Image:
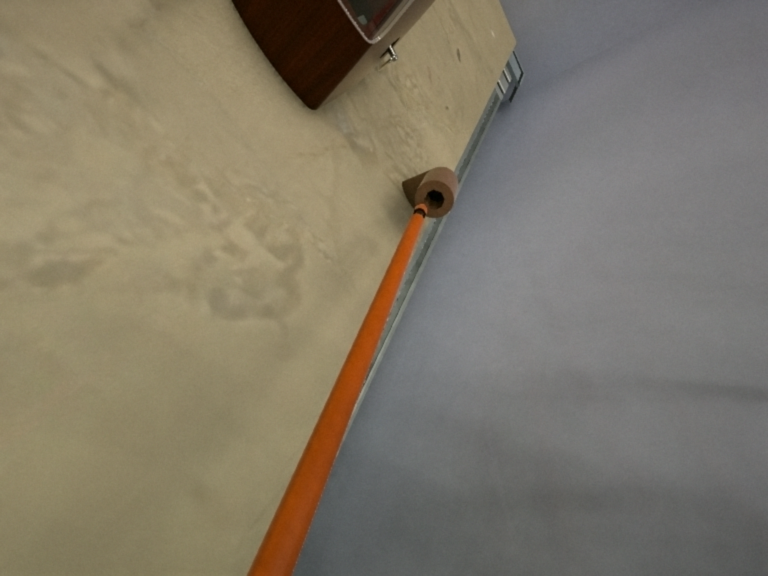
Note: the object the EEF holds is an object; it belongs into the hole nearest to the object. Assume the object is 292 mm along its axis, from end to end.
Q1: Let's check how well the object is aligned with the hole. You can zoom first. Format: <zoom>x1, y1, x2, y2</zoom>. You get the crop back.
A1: <zoom>380, 170, 480, 270</zoom>
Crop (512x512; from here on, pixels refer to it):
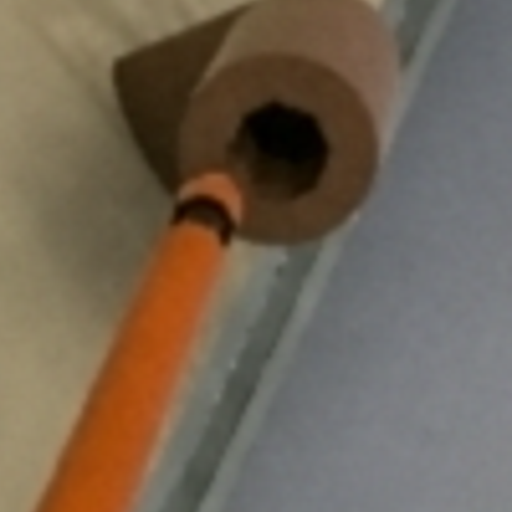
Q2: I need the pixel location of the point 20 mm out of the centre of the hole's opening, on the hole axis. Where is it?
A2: x=256, y=203
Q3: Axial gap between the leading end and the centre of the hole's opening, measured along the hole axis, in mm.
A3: 10.8 mm
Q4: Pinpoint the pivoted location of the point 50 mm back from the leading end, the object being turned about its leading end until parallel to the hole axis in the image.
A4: x=148, y=334
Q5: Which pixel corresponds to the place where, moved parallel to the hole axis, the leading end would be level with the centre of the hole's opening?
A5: x=231, y=160
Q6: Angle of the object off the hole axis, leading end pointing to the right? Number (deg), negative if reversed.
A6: -1
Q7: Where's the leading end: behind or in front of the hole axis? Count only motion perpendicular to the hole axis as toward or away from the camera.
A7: Behind
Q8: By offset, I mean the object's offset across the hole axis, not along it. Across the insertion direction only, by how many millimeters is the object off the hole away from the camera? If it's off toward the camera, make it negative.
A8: +3.7 mm
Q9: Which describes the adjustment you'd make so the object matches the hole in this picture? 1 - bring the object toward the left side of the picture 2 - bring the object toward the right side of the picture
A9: 2
